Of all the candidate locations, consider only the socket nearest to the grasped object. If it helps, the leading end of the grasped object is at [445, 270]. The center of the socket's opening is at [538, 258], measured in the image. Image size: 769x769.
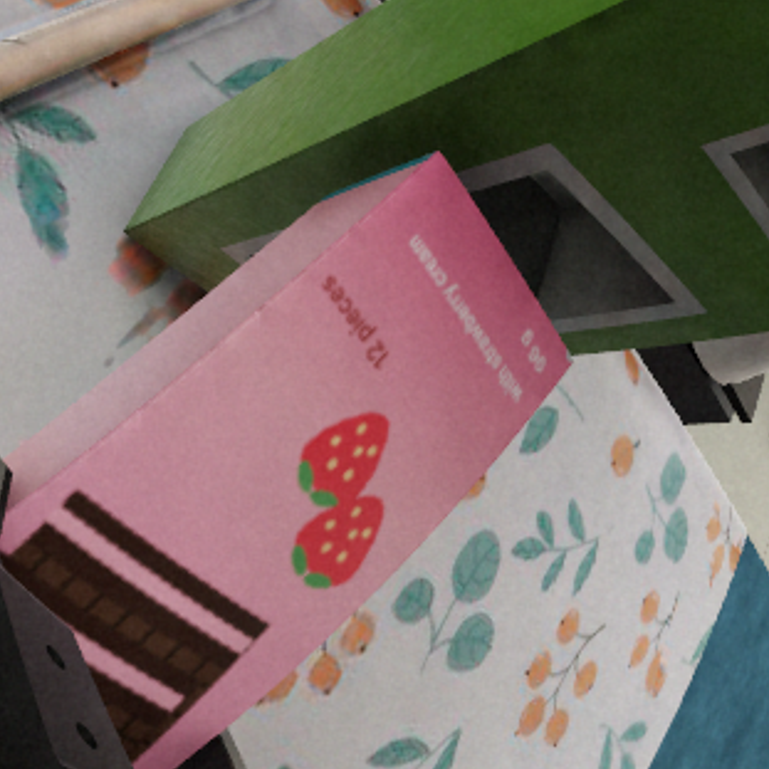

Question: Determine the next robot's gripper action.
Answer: Tilt the grasped object's back end 20° right and 9° farther from the camera, pivoting on its leading end. Turn it 5° clockwise, as seen from its back end. Move the grasped object 18.8 mm right and 10.0 mm farther from the camera. Then guide it straight in.

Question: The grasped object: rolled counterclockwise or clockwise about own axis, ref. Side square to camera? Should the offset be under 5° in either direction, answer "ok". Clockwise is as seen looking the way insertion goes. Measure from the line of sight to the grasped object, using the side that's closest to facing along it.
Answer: Clockwise

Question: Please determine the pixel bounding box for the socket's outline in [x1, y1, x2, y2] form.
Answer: [398, 168, 675, 323]

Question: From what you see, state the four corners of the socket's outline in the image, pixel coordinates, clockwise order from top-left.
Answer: [398, 213], [547, 168], [675, 302], [529, 323]

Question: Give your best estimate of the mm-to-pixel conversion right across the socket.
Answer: 4.3

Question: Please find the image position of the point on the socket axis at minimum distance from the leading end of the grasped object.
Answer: [520, 317]

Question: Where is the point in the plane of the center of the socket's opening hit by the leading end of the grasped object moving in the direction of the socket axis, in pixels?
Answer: [467, 211]
